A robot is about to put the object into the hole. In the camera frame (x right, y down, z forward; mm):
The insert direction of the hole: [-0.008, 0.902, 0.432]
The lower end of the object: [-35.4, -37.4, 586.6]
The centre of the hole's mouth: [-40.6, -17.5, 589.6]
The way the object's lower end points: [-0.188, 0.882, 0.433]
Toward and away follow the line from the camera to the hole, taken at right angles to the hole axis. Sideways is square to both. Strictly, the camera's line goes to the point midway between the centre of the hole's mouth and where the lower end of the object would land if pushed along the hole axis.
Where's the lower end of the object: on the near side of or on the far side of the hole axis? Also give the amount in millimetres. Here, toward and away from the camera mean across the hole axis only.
5.5 mm to the far side
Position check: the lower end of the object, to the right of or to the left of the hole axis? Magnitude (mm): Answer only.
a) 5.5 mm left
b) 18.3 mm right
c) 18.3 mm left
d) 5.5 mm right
d
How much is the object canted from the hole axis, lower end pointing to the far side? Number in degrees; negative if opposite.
1
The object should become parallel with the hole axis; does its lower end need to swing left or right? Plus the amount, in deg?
10° right
